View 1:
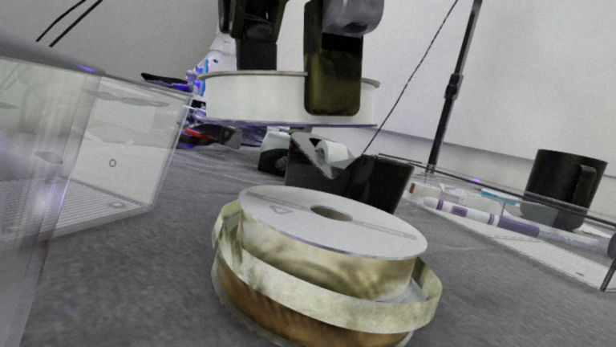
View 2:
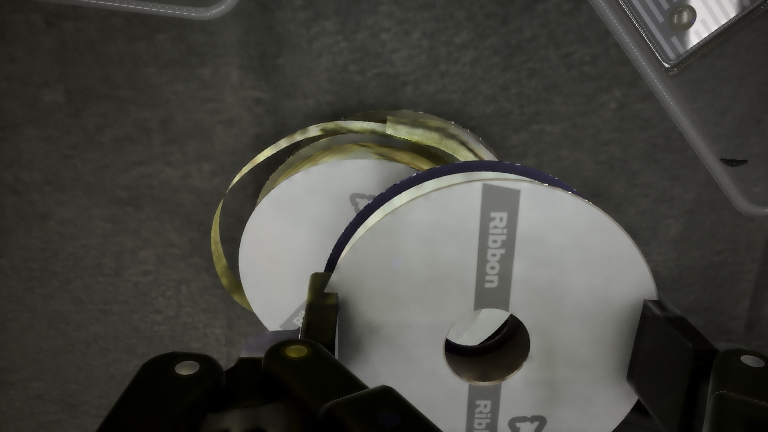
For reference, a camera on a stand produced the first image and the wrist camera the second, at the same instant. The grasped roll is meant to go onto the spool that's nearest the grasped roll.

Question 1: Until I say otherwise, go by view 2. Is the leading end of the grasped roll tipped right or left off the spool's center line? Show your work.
Leading end at (472, 310)
10 mm back along its center line: (479, 328)
If it were straight, that would be at (476, 335)
The difference has a component of 3.1 px right
At about 3.97 px/mm, that's 3.1 / 3.97 = 0.8 mm
Its back end leans asin(0.8 / 10) = 5° that way, so its leading end points left
Answer: Left
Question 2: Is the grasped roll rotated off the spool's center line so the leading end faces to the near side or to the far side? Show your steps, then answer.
Leading end at (472, 310)
10 mm back along its center line: (479, 328)
If it were straight, that would be at (476, 335)
The difference has a component of 5.7 px to the near side
At about 3.09 px/mm, that's 5.7 / 3.09 = 1.8 mm
Its back end leans asin(1.8 / 10) = 10° that way, so its leading end points to the far side
Answer: Far side
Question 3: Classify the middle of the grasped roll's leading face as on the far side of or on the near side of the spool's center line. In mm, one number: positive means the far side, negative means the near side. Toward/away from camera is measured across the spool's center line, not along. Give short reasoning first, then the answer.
View 2: leading end at (472, 310), spool at (365, 275)
View 1: leading end at (290, 123), spool at (331, 212)
Let g be the gap along the axis, d the offset away from view 2's camera, and s the offset to the right in view 2
s ≈ 31.6 mm
In view 2 it looks 6.3 mm out along the axis: 0.57 g + 0.81 d - 0.11 s = 6.3
In view 1 it looks 36.4 mm out along the axis: 0.97 g + 0.17 d + 0.19 s = 36.4
Solving: g = 33.3 mm, d = -11.4 mm
Answer: -11.4
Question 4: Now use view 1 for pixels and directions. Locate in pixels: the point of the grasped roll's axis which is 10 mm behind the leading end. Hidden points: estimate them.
(291, 102)
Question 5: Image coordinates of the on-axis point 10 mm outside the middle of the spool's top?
(337, 191)
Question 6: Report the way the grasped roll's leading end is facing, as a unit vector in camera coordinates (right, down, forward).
[-0.04, 0.98, 0.20]
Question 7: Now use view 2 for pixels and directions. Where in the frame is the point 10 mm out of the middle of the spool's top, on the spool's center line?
(363, 293)
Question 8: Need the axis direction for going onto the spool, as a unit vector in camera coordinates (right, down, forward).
[0.04, -0.49, 0.87]
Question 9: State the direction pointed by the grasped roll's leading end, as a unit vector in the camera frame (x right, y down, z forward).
[-0.04, -0.32, 0.95]
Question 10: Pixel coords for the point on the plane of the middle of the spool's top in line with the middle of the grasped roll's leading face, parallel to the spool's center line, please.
(463, 244)
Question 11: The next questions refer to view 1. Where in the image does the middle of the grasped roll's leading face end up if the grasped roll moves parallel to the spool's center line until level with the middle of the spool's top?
(275, 189)
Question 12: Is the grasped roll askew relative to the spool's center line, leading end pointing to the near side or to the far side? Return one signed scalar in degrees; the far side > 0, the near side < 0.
3
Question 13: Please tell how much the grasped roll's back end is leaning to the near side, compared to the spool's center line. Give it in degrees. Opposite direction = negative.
3
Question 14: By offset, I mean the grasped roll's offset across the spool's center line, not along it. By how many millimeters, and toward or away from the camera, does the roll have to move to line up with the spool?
18.3 mm toward the camera.
